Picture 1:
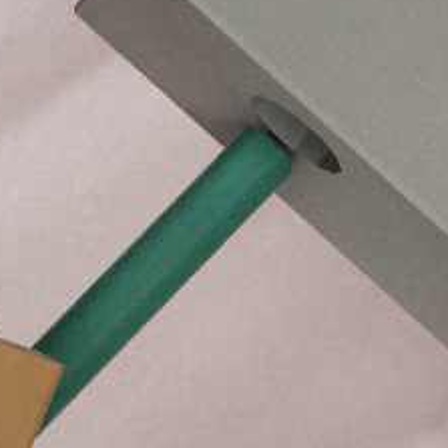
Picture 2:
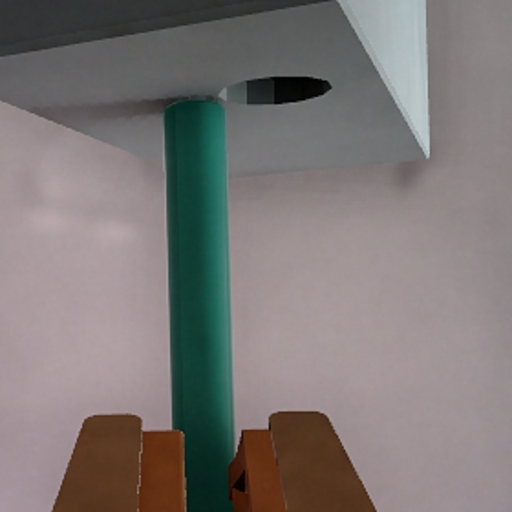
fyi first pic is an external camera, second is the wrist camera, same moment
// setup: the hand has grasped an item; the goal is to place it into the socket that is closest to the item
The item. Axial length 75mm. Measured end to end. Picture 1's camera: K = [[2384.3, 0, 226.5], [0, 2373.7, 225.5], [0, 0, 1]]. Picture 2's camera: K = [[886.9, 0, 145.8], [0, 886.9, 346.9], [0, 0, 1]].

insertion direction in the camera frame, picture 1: [0.64, -0.75, 0.19]
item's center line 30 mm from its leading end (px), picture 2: (204,487)

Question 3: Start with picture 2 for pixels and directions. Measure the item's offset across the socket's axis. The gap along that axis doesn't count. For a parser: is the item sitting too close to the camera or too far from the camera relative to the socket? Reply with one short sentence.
It is too far from the camera.

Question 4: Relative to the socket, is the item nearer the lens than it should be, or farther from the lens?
Farther
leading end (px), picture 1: (271,147)
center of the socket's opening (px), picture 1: (295,134)

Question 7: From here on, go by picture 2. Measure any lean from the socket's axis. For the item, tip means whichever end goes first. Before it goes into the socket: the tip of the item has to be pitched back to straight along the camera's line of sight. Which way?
Toward the lens

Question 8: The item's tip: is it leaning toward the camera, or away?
away
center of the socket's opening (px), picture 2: (274,91)
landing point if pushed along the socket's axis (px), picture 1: (274,143)
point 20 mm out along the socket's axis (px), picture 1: (119,339)

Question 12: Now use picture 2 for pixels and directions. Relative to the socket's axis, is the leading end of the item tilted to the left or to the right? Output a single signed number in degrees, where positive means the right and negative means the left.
0
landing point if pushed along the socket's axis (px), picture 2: (193,102)

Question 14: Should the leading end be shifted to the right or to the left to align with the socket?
right

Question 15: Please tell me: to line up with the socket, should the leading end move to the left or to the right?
right
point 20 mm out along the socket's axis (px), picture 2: (283,352)
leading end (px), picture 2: (193,107)

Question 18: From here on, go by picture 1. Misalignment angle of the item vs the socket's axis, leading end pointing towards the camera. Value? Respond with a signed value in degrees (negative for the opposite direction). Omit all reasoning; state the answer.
-1

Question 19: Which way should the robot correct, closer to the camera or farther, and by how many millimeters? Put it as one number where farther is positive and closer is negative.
-6.5 mm

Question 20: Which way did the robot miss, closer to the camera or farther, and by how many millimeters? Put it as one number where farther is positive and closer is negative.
+6.5 mm
